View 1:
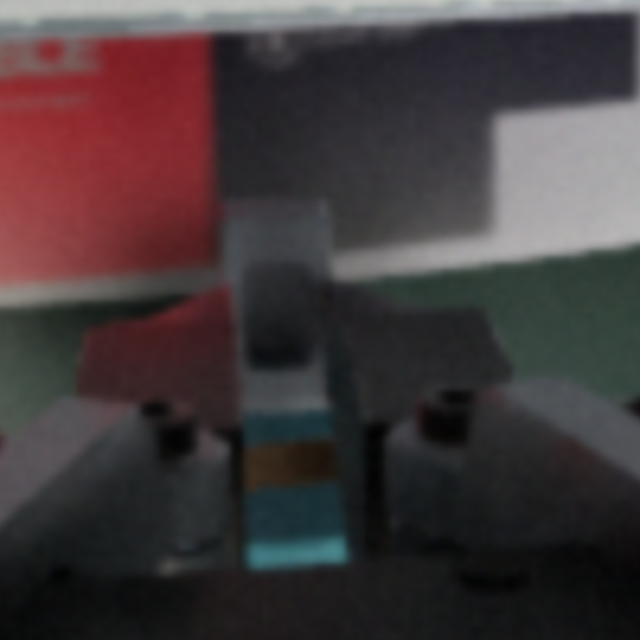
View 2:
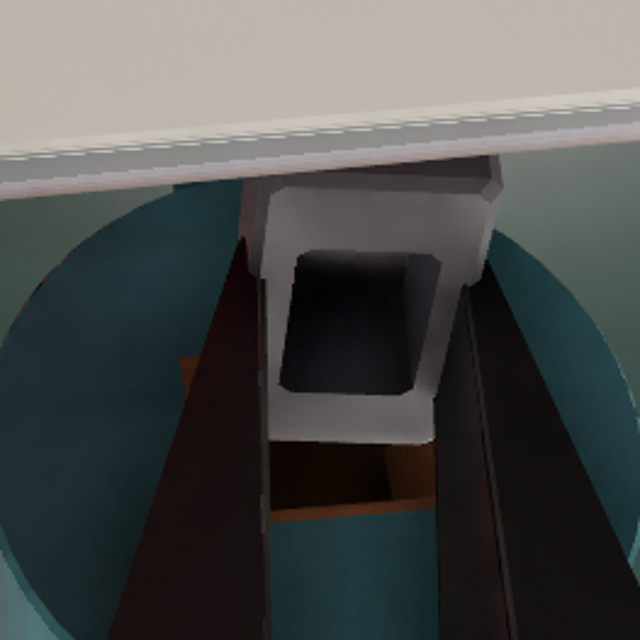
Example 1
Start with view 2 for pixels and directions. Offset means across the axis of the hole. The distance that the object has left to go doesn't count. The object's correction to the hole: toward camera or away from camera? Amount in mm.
Away from camera, 1.9 mm.

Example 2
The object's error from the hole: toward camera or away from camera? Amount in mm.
Toward camera, 1.9 mm.

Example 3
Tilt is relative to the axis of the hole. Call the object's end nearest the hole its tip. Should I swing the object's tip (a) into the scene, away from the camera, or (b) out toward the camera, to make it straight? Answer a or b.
a

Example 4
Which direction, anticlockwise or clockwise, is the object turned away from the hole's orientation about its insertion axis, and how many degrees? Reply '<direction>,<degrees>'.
clockwise,7

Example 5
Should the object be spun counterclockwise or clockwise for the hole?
Counterclockwise
